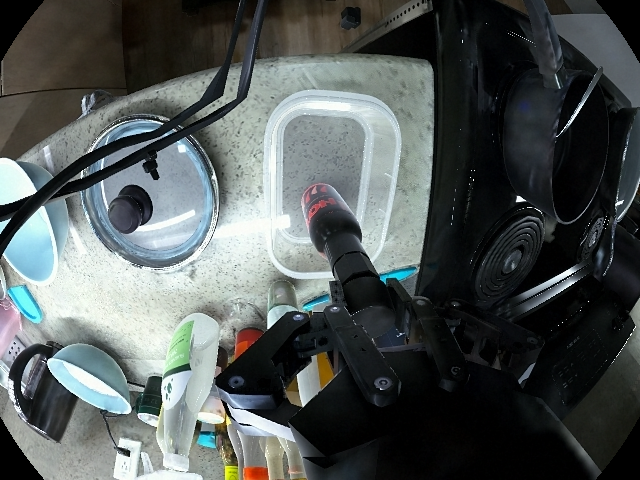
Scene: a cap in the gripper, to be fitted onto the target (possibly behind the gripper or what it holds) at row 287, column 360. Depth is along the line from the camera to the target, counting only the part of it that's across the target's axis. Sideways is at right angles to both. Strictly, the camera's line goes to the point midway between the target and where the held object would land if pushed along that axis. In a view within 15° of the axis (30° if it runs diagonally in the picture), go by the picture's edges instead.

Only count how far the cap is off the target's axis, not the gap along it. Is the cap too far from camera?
Yes
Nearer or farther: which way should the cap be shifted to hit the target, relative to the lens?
Nearer
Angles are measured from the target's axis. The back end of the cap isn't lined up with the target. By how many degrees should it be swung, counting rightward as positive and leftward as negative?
+7°
